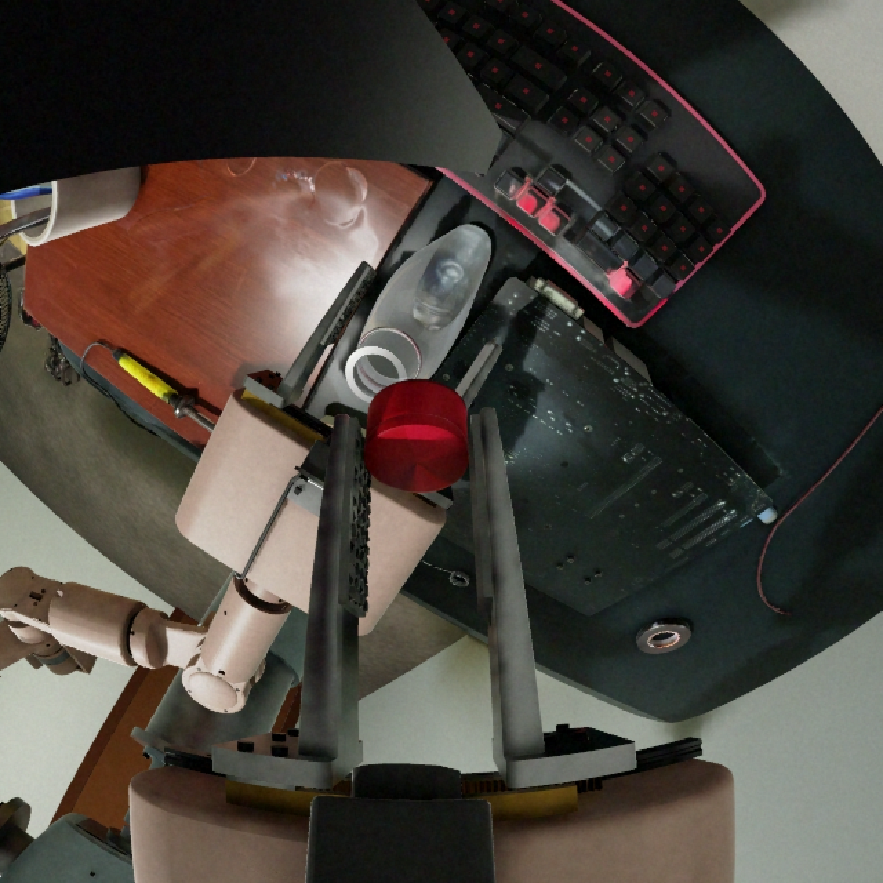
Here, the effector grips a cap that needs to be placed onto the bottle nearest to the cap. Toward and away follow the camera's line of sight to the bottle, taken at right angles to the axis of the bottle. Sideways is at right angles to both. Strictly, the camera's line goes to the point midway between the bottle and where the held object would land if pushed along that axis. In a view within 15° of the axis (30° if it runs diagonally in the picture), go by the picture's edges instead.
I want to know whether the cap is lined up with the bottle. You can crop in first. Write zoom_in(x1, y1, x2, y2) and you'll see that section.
zoom_in(230, 230, 590, 590)
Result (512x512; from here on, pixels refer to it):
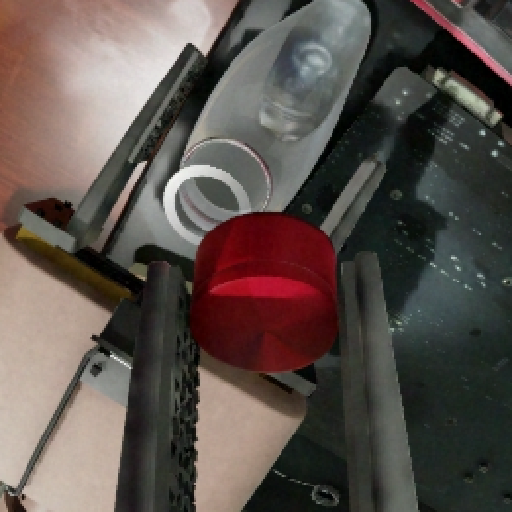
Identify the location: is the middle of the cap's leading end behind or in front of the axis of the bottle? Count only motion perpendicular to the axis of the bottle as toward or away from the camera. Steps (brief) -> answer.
Leading end at (267, 265), bottle at (206, 207)
Gap along the axis ≈ 34.6 mm
Pushed straight on, it lands at (298, 199)
Its miss has a component of 54.9 px toward the viewer
Scale that way ≈ 3.3 px/mm
Offset = 54.9 / 3.3 = 16.6 mm
=> In front
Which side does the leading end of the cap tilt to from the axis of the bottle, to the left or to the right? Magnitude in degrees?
17 degrees left
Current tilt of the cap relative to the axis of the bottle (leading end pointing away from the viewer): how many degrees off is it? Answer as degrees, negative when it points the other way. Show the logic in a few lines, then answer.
Leading end at (267, 265)
10 mm back along its center line: (266, 300)
If it were straight, that would be at (255, 290)
The difference has a component of 4.5 px away from the viewer
At about 4.04 px/mm, that's 4.5 / 4.04 = 1.1 mm
Its tail end leans asin(1.1 / 10) = 6° that way, so its leading end points toward the viewer
=> -6
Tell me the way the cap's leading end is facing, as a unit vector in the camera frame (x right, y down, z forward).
[-0.01, -0.74, 0.67]
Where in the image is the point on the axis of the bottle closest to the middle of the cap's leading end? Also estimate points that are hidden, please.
(159, 272)
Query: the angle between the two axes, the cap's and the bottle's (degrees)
18
